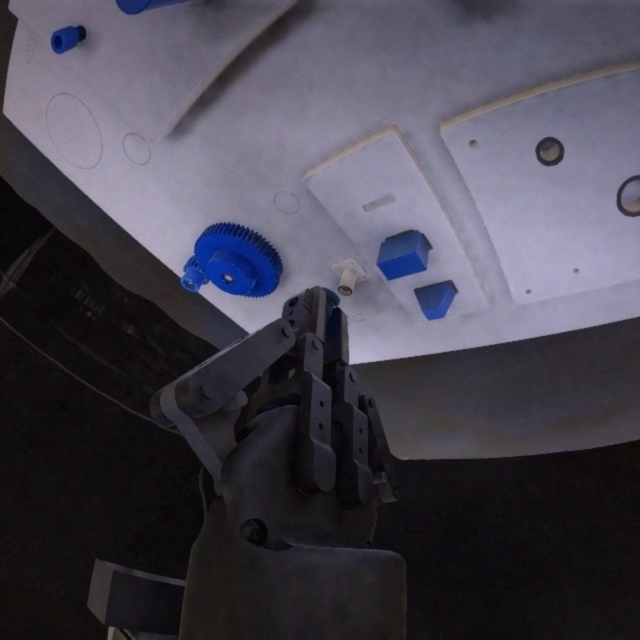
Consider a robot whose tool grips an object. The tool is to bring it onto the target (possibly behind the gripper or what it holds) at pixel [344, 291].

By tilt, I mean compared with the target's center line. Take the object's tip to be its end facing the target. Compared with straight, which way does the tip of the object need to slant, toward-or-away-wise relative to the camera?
Away from the camera

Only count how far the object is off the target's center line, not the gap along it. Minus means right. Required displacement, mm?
-7.6 mm

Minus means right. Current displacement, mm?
7.6 mm

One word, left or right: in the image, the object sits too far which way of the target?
left

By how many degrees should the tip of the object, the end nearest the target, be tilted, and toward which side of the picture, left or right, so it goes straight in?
14° to the left
